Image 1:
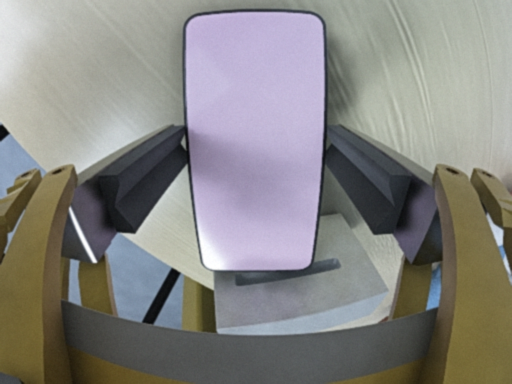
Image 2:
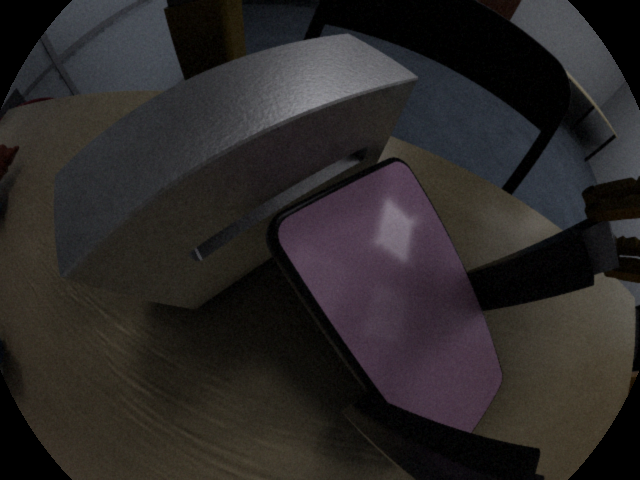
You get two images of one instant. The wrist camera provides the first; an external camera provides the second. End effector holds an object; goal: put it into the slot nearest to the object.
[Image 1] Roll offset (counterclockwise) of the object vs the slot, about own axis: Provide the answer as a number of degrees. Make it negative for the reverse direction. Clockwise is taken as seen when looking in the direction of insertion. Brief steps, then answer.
Across its leading end, its midline runs from (208, 268) to (306, 268)
Matched to the slot, that would run from (207, 273) to (304, 263)
So it's rolled about 9° clockwise
=> -9
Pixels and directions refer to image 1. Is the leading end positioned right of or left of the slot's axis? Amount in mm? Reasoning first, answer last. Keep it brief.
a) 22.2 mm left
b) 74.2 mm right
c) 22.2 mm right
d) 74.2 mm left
Leading end at (257, 269), slot at (290, 272)
Gap along the axis ≈ 3.9 mm
Pushed straight in, it lands at (257, 273)
Its miss has a component of 32.6 px left
Scale that way ≈ 1.47 px/mm
Offset = 32.6 / 1.47 = 22.2 mm
=> a
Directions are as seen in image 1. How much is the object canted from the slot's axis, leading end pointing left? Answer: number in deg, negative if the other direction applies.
-1
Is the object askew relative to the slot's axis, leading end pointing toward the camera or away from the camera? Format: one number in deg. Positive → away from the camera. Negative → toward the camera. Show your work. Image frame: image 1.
If it were straight, the object would be seen about 36° from end-on
It's seen about 50° from end-on
Its tail end leans 50 - 36 = 14° away from the camera, so its leading end points toward the camera
=> -14
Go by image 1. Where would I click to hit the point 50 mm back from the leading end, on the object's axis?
(256, 200)
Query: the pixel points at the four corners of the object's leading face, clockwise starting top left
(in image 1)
(209, 265), (305, 264), (307, 272), (207, 272)
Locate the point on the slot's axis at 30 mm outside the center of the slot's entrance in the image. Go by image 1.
(294, 243)
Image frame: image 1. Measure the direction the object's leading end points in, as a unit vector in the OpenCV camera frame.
[0.01, 0.94, 0.35]
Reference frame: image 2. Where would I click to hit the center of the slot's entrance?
(287, 197)
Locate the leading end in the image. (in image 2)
(341, 181)
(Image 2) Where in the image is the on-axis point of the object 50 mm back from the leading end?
(407, 290)
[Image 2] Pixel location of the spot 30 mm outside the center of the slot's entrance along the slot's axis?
(342, 267)
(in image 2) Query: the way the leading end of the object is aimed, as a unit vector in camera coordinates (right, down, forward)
[-0.53, -0.85, -0.01]
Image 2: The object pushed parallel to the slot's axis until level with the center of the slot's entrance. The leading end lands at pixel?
(335, 174)
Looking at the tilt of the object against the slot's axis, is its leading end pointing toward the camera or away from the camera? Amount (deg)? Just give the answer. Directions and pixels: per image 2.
Toward, 11 degrees
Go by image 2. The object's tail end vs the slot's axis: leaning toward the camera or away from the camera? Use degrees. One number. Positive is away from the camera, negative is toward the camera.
11
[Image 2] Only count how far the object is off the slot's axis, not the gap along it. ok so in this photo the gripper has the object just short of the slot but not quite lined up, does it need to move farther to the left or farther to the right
farther to the left
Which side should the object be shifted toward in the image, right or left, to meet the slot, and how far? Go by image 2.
Left, 18.6 mm
